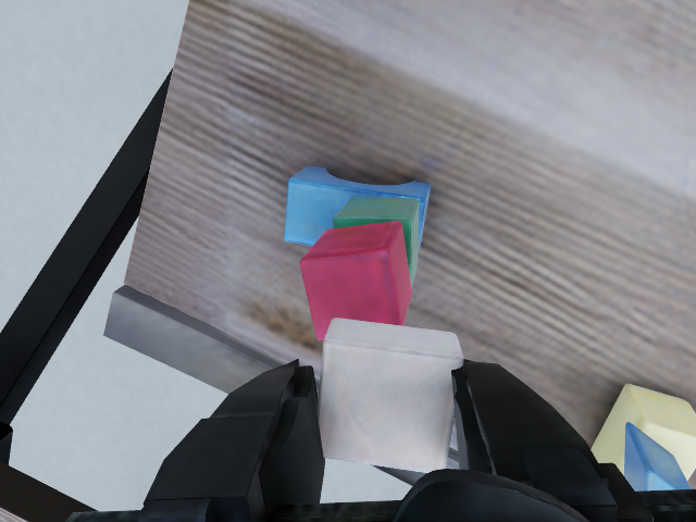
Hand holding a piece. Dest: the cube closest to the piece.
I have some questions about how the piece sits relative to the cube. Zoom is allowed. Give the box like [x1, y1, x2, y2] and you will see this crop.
[200, 172, 550, 522]
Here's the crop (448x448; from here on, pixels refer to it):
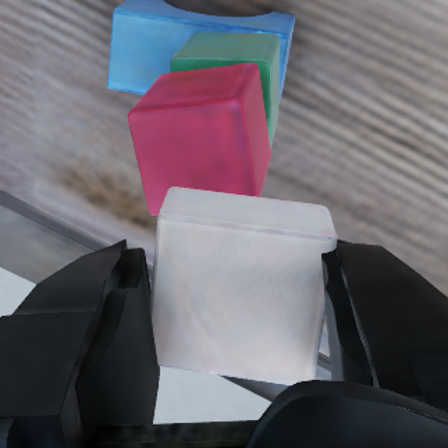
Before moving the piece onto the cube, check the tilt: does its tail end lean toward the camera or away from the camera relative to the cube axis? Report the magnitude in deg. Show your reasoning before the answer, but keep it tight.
Leading end at (239, 264)
10 mm back along its center line: (237, 289)
If it were straight, that would be at (230, 296)
The difference has a component of 8.5 px toward the camera
At about 4.47 px/mm, that's 8.5 / 4.47 = 1.9 mm
Its tail end leans asin(1.9 / 10) = 11° that way, so its leading end points away from the camera
Final answer: 11 deg toward
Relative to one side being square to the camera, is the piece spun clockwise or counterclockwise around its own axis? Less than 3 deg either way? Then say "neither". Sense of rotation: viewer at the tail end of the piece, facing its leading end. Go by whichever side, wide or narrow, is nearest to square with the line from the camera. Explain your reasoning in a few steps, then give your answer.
Across its leading end, its midline runs from (162, 253) to (317, 274)
Square to the camera, that would run from (161, 258) to (318, 269)
So it's rolled about 4° clockwise
Final answer: clockwise
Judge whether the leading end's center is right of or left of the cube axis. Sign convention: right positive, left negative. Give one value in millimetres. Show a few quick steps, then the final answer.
Leading end at (239, 264), cube at (191, 161)
Gap along the axis ≈ 34.4 mm
Pushed straight on, it lands at (260, 182)
Its miss has a component of 71.6 px right
Scale that way ≈ 4.07 px/mm
Offset = 71.6 / 4.07 = 17.6 mm
Final answer: 17.6
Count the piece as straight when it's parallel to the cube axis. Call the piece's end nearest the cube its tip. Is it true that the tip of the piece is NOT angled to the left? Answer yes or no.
no
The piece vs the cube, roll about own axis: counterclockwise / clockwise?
clockwise
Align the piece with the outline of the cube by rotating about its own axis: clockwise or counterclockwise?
counterclockwise
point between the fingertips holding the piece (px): (237, 293)
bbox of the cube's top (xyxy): [123, 99, 259, 217]
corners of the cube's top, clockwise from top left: (123, 110), (241, 99), (259, 212), (148, 217)
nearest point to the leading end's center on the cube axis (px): (153, 237)
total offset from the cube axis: 17.7 mm
